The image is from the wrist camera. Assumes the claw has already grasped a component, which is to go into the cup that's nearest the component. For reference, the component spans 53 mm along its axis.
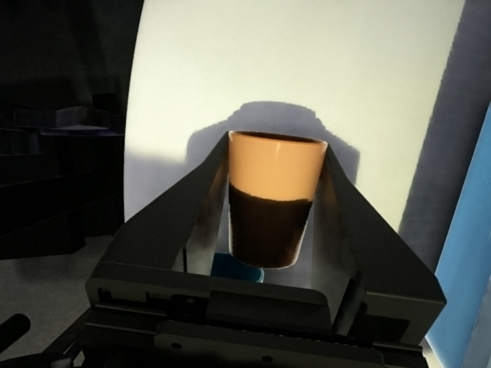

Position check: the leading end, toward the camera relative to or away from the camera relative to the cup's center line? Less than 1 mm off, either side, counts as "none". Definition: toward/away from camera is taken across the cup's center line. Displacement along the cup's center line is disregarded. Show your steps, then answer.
Leading end at (262, 254), cup at (225, 268)
Gap along the axis ≈ 21.0 mm
Pushed straight in, it lands at (256, 297)
Its miss has a component of 23.9 px toward the camera
Scale that way ≈ 0.99 px/mm
Offset = 23.9 / 0.99 = 24.1 mm
=> Toward

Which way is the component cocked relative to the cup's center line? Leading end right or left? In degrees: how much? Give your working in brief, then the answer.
Leading end at (262, 254)
50 mm back along its center line: (277, 142)
If it were straight, that would be at (278, 143)
The difference has a component of 1.5 px left
At about 2.41 px/mm, that's 1.5 / 2.41 = 0.6 mm
Its rear end leans asin(0.6 / 50) = 1° that way, so its leading end points right
=> Right, 1 degree

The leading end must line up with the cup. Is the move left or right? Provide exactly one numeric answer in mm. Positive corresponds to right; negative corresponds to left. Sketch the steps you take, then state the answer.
Leading end at (262, 254), cup at (225, 268)
Gap along the axis ≈ 21.0 mm
Pushed straight in, it lands at (256, 297)
Its miss has a component of 34.6 px right
Scale that way ≈ 2.03 px/mm
Offset = 34.6 / 2.03 = 17.0 mm
=> -17.0

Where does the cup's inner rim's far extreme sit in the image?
(228, 253)

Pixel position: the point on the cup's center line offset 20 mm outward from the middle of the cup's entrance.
(229, 233)

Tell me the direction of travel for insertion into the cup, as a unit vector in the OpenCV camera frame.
[-0.12, 0.97, 0.21]

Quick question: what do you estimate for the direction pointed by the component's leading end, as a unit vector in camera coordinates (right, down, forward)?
[-0.11, 0.97, 0.20]
